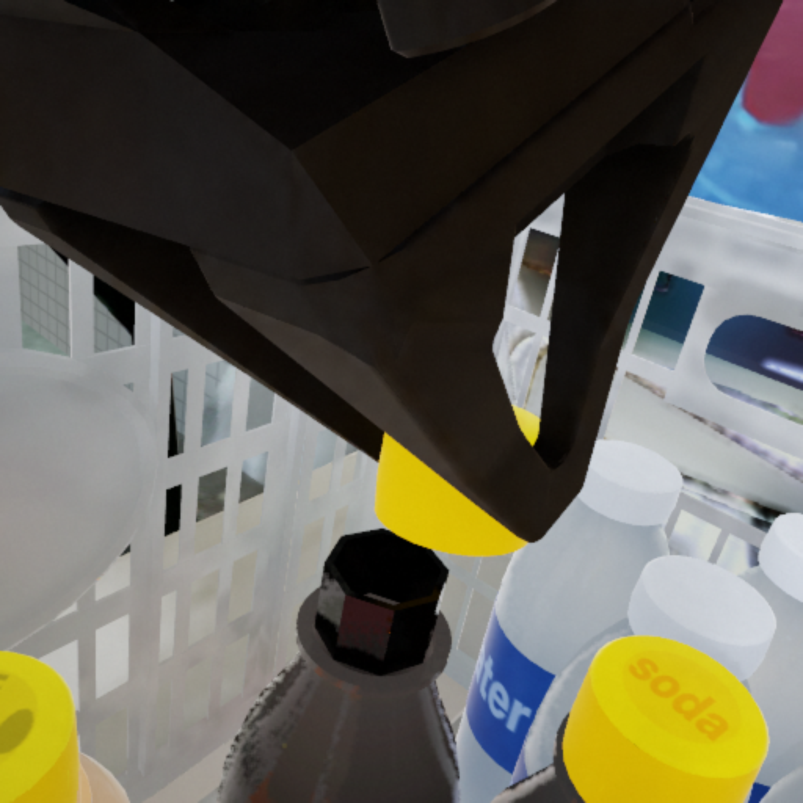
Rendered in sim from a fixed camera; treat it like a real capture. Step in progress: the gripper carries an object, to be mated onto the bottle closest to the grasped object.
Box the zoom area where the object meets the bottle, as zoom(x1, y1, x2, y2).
zoom(250, 370, 600, 720)
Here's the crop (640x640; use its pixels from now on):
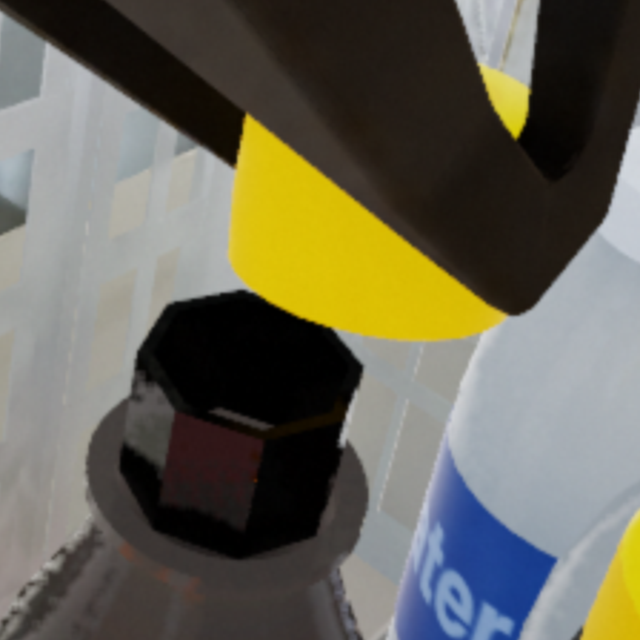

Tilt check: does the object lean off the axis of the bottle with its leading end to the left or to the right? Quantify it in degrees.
right, 3 deg

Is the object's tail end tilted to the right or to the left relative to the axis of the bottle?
left

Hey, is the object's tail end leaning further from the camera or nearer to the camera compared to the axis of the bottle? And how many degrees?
further, 9 deg

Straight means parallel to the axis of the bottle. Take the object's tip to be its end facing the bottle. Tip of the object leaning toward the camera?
Yes

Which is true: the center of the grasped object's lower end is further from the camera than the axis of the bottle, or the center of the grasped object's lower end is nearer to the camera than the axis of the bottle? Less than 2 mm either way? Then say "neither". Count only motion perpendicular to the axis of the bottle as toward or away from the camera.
neither
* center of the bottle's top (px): (251, 359)
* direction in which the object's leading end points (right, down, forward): [-0.15, 0.95, 0.28]
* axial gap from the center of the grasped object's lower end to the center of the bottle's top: 14.1 mm
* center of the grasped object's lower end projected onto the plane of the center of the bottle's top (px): (342, 385)
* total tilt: 10 deg
